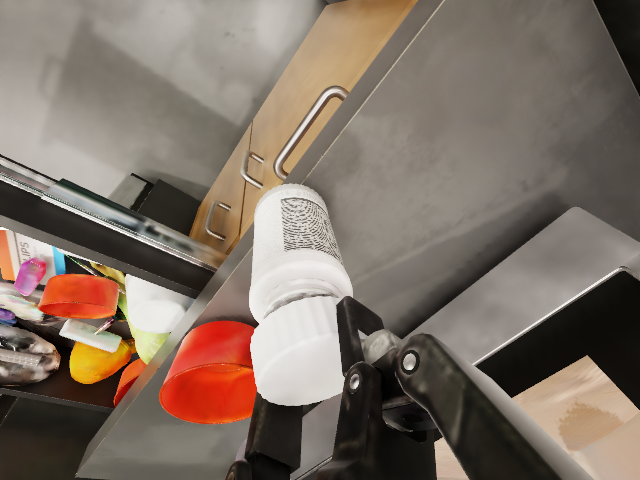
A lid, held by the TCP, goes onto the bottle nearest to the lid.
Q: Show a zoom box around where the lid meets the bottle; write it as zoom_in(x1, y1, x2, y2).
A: zoom_in(210, 200, 380, 370)
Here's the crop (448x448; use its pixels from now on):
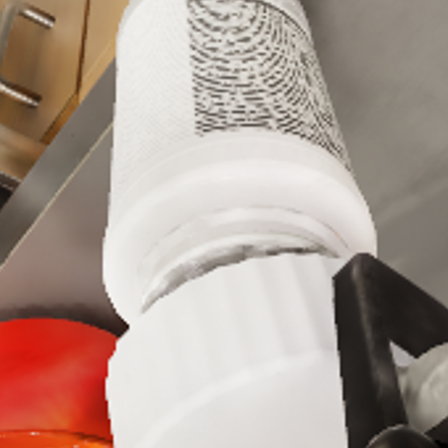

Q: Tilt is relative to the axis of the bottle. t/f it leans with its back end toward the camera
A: false

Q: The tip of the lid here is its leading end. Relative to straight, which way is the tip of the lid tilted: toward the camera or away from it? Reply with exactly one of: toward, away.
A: toward

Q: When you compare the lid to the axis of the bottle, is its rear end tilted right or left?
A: Right
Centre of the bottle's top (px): [249, 328]
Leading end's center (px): [257, 356]
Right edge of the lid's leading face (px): [396, 318]
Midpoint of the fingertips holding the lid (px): [283, 373]
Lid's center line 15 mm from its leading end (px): [279, 435]
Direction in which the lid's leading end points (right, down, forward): [-0.27, -0.59, 0.76]
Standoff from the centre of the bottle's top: 6.0 mm
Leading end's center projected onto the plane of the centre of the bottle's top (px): [253, 329]
